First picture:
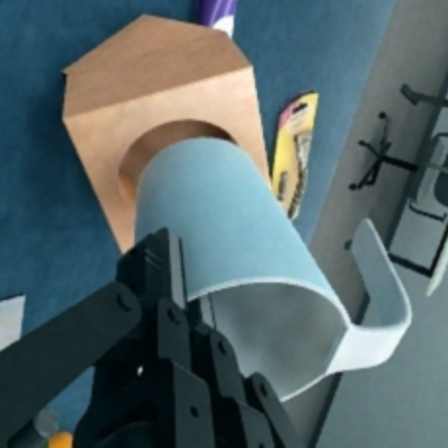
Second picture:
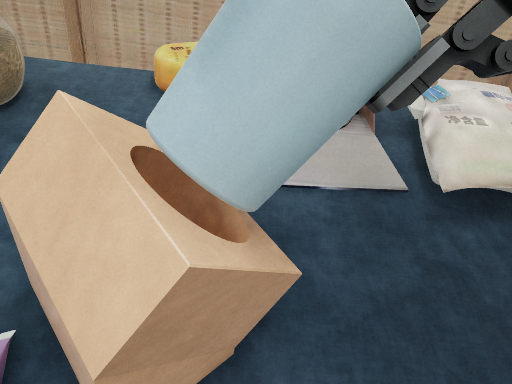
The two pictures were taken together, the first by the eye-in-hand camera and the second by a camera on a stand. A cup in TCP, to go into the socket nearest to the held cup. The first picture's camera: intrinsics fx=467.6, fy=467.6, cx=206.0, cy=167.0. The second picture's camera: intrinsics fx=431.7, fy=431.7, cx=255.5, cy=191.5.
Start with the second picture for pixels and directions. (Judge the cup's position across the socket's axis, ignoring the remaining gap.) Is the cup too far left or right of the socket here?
left
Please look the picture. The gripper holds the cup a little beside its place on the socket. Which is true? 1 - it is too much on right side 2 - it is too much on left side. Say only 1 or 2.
2
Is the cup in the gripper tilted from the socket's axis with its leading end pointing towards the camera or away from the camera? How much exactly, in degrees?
2° towards
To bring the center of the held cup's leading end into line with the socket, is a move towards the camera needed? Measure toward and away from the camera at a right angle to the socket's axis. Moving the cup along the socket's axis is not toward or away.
No
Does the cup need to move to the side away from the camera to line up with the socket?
Yes
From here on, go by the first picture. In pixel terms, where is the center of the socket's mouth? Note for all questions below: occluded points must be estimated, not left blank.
(183, 176)
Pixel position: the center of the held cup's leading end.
(198, 188)
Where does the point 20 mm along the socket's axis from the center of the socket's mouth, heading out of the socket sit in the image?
(189, 197)
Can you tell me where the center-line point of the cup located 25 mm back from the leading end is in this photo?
(206, 218)
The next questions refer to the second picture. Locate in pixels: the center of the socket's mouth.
(193, 192)
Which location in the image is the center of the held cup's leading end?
(201, 167)
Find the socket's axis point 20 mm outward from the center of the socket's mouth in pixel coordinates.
(218, 161)
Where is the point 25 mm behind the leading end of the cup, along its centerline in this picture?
(235, 126)
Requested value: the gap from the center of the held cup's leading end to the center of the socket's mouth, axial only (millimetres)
13.3
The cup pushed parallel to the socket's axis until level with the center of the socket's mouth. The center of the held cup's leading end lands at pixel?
(184, 188)
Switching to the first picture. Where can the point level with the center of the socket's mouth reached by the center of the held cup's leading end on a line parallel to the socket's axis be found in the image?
(193, 174)
